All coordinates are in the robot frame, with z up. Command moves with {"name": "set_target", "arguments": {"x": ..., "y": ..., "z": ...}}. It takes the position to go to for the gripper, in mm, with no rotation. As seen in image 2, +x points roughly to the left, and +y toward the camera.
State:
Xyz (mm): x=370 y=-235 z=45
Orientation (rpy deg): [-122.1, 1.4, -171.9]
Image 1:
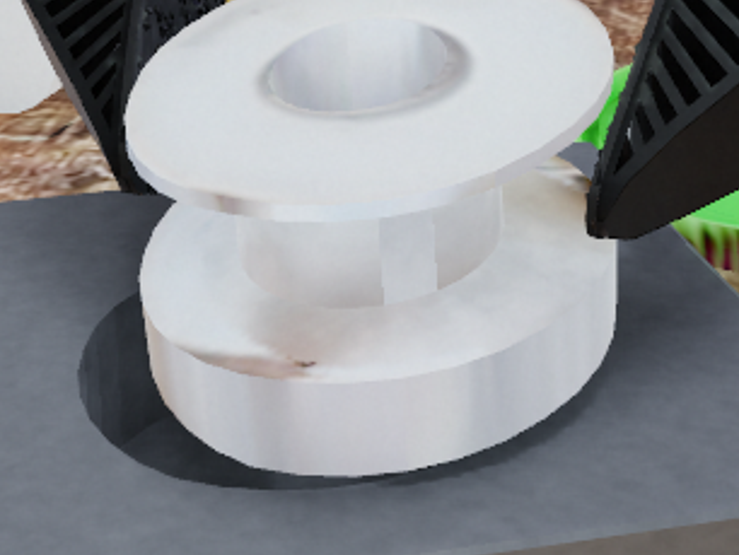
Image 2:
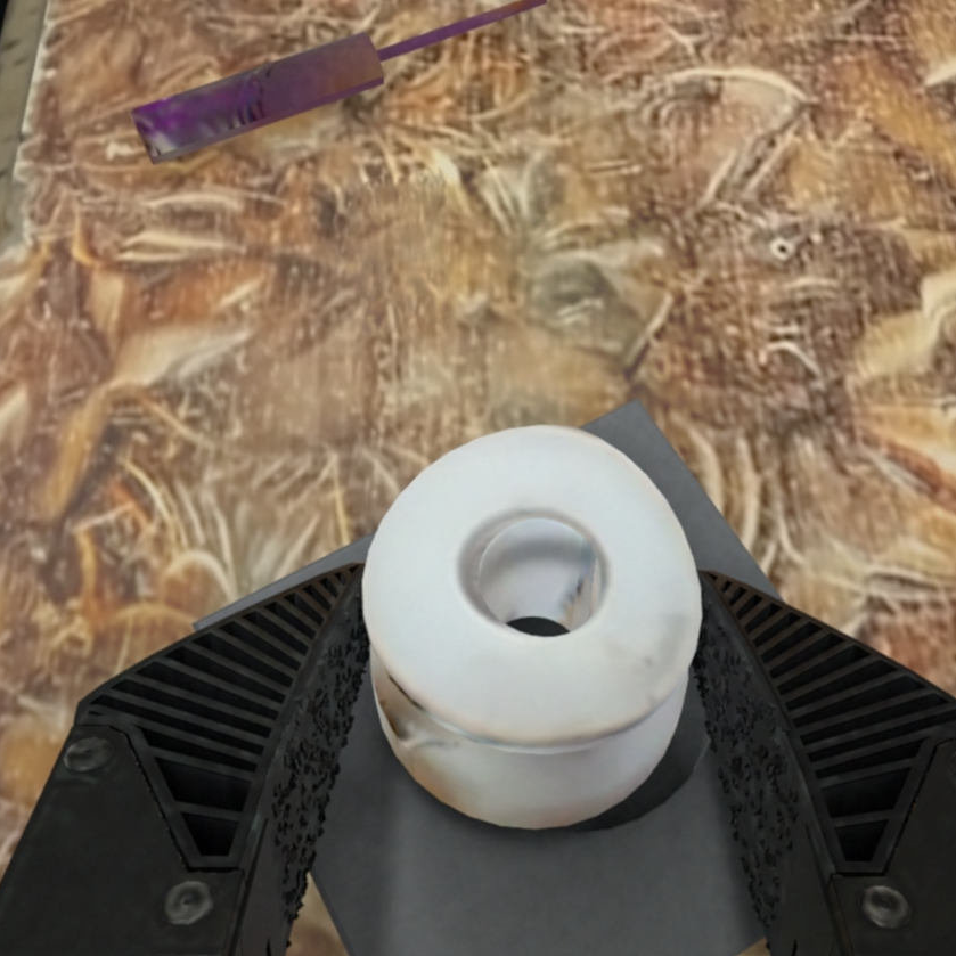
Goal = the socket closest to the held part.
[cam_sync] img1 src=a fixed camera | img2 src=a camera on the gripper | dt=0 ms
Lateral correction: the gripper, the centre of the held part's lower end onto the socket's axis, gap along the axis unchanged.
{"name": "set_target", "arguments": {"x": 363, "y": -238, "z": 45}}
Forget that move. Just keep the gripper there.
{"name": "set_target", "arguments": {"x": 370, "y": -235, "z": 45}}
